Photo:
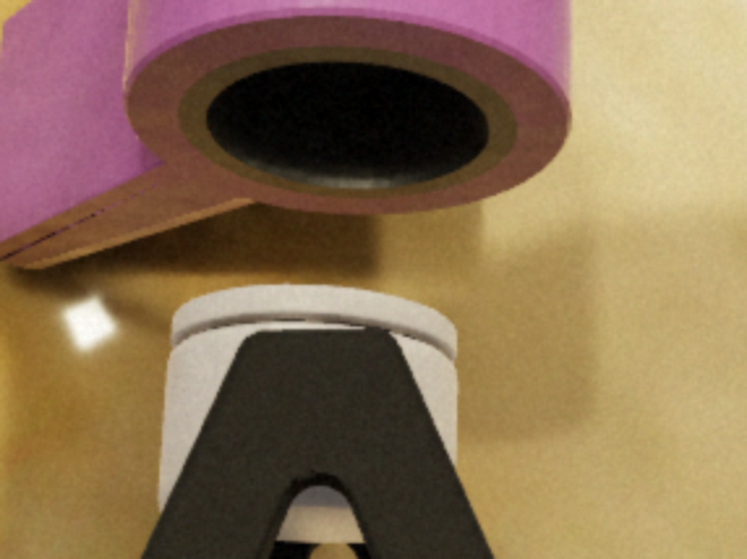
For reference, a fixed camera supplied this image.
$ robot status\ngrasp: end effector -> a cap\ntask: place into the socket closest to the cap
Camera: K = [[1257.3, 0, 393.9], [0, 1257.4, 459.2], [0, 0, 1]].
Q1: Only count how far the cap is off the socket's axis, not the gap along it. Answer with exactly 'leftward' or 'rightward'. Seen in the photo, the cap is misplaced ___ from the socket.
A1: leftward
